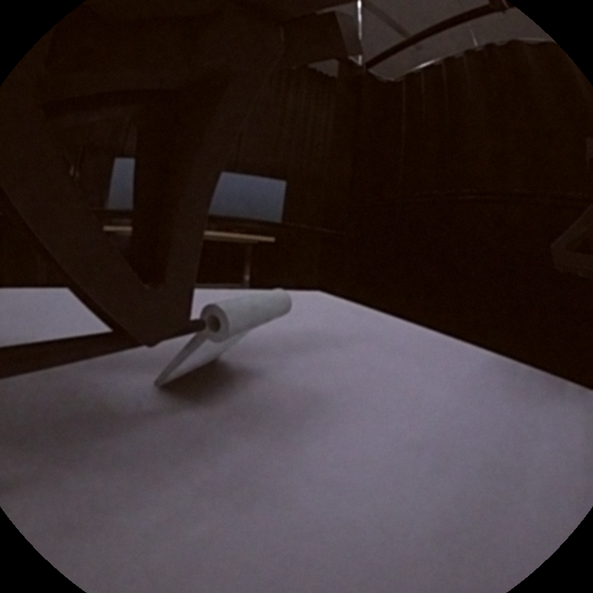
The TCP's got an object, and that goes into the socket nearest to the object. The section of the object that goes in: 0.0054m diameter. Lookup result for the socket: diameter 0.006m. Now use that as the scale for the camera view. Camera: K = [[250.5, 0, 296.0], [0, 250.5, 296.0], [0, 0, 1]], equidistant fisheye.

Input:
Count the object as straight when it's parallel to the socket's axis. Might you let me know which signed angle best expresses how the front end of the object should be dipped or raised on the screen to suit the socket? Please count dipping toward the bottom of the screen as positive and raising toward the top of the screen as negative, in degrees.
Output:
-4°
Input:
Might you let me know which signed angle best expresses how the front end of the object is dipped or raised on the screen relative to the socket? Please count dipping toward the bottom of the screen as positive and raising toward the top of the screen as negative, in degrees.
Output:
+4°
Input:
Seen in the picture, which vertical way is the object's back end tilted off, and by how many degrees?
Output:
Up, 4°
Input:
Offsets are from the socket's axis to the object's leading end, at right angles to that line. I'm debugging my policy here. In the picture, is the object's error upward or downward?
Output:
Upward
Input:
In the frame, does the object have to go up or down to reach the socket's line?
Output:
It has to go down in the frame.
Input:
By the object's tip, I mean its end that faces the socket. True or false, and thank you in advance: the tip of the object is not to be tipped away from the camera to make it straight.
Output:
False
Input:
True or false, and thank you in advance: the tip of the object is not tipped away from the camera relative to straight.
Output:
True
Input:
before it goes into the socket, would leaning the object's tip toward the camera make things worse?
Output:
yes
